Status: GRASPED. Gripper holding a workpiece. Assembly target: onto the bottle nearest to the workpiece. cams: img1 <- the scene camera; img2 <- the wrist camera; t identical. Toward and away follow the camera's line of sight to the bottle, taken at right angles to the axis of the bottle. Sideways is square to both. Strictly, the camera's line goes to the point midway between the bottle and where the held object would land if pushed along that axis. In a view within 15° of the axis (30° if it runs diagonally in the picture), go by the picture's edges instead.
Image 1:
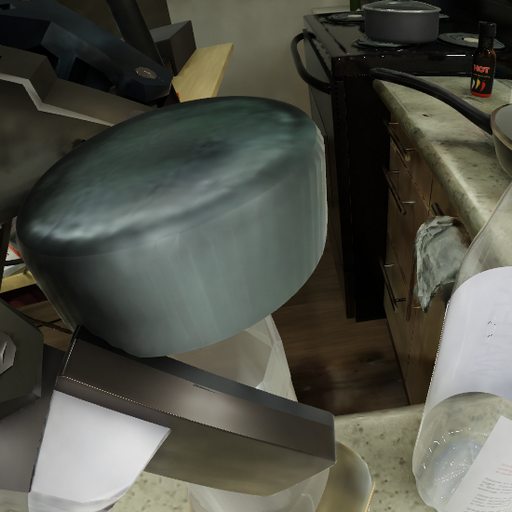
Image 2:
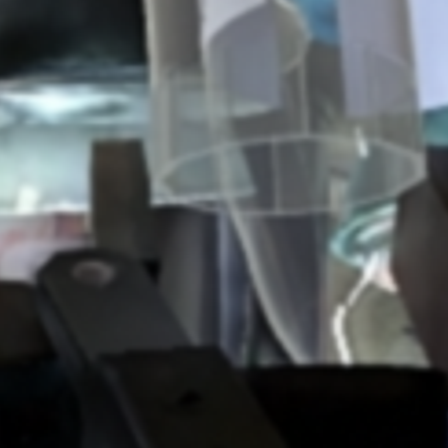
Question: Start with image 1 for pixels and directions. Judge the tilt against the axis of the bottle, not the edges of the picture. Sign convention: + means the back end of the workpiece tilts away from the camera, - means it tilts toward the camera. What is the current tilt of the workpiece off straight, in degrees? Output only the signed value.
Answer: -2
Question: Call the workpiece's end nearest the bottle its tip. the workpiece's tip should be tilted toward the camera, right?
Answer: yes
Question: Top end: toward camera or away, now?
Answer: toward
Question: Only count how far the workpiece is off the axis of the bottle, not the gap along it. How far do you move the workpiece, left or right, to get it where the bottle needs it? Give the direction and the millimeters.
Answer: 7 mm left
